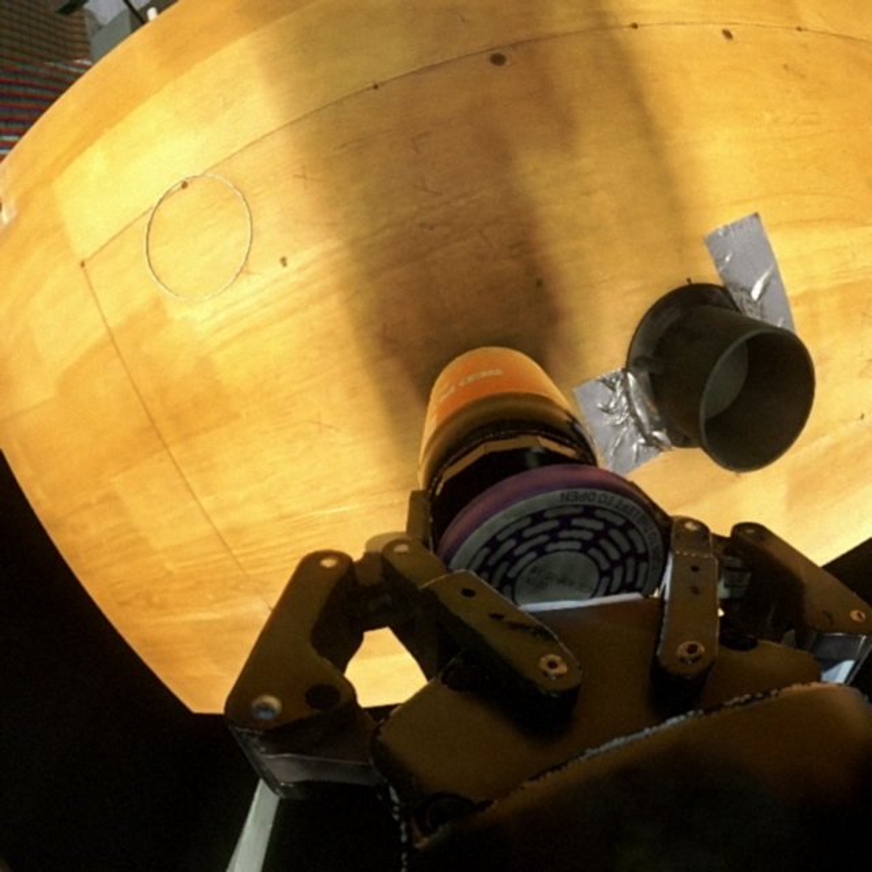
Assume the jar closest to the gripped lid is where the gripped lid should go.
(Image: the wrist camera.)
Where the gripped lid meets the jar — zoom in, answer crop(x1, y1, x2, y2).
crop(330, 330, 690, 690)
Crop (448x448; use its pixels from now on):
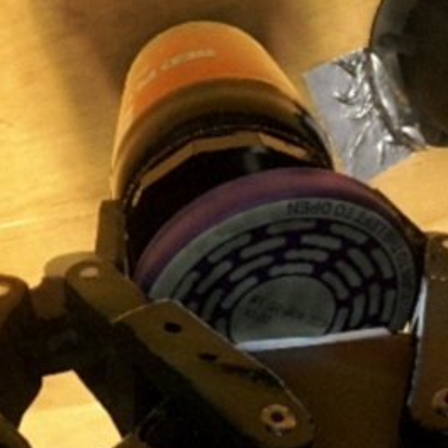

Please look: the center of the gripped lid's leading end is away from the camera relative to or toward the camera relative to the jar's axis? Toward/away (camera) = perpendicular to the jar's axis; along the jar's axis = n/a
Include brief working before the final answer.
Leading end at (275, 298), jar at (238, 251)
Gap along the axis ≈ 18.6 mm
Pushed straight on, it lands at (263, 252)
Its miss has a component of 7.4 px away from the camera
Scale that way ≈ 3.14 px/mm
Offset = 7.4 / 3.14 = 2.4 mm
=> away
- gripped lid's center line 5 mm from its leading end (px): (280, 311)
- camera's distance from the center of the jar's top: 14.4 cm
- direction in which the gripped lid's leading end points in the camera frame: [-0.01, -0.37, 0.93]
